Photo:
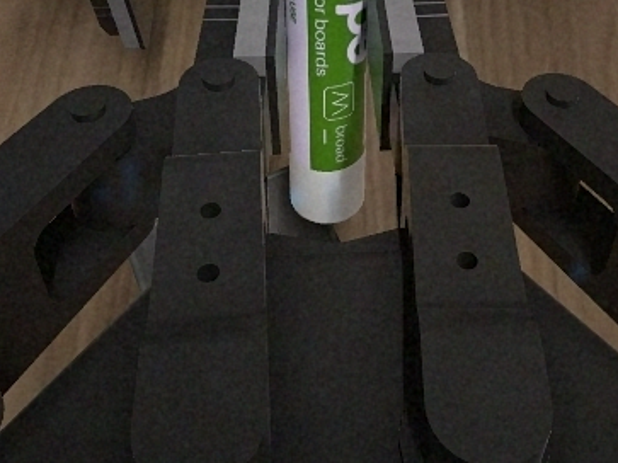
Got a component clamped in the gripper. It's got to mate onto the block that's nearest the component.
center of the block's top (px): (247, 276)
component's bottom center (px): (327, 195)
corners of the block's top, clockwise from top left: (119, 233), (300, 159), (382, 321), (183, 421)
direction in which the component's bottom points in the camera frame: [-0.04, 0.78, 0.63]
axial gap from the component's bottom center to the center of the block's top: 29 mm
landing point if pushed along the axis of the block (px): (329, 243)
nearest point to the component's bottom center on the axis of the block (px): (236, 230)

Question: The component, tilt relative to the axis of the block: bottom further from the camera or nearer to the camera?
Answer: nearer

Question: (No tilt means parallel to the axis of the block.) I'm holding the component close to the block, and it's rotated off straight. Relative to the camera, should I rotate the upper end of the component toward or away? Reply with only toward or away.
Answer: toward

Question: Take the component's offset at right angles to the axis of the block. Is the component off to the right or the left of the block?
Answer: It's off to the right.

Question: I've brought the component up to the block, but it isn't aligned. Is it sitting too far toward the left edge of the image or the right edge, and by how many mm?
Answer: The right edge, 23 mm

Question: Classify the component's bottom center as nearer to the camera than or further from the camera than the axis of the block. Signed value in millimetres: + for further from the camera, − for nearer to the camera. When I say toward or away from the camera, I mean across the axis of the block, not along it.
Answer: +5

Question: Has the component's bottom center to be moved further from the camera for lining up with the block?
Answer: no
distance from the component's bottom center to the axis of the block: 23 mm
